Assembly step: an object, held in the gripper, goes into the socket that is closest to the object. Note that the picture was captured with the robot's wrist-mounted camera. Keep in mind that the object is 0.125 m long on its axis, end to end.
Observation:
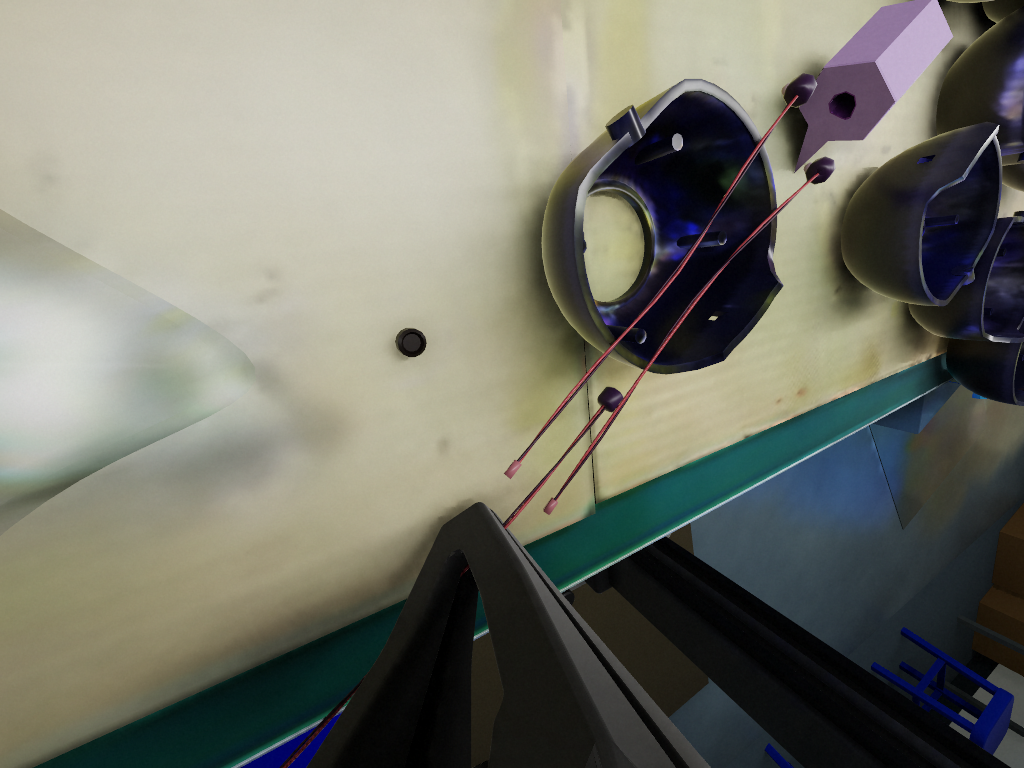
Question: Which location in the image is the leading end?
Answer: (616, 392)
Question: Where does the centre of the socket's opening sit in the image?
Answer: (843, 105)
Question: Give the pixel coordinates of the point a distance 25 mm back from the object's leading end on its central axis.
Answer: (556, 461)
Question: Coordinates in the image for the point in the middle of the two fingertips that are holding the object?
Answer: (468, 517)
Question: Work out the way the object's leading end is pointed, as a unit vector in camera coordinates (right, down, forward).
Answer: [0.67, -0.71, 0.18]
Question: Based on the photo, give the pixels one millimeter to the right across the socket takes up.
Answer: 3.2
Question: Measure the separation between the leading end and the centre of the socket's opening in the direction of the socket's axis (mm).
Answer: 122.5
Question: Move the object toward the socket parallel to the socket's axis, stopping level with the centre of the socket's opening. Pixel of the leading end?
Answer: (852, 129)
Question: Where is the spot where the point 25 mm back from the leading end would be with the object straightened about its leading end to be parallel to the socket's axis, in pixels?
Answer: (556, 460)
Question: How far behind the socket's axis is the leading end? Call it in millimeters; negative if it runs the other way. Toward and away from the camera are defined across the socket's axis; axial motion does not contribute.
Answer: 4.3
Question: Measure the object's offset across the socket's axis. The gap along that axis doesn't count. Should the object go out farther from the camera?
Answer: No
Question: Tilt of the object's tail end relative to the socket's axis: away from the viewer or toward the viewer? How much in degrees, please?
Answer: 0.6° away
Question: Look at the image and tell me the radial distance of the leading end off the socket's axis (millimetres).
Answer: 8.6
